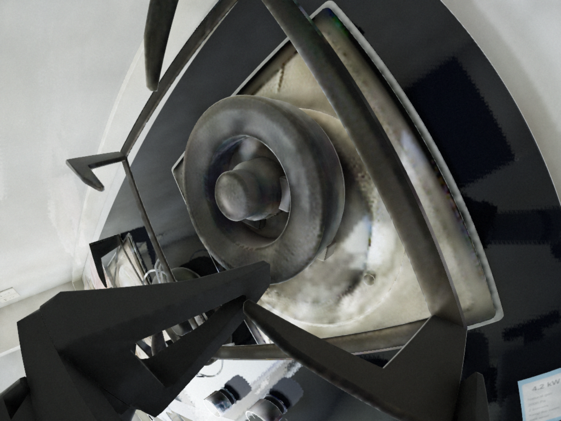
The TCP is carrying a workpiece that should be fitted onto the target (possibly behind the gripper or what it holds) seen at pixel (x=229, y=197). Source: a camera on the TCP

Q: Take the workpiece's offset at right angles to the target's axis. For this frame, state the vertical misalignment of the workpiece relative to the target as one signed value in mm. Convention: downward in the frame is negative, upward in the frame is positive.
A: -4.8 mm
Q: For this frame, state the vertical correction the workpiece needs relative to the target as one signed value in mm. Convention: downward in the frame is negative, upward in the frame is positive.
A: +4.8 mm
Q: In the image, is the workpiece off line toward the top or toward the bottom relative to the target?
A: Toward the bottom
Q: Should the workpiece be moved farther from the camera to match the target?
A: No
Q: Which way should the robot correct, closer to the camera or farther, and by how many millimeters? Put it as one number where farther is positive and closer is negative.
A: -8.4 mm
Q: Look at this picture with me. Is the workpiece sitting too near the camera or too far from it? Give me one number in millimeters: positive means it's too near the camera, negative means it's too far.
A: -8.4 mm
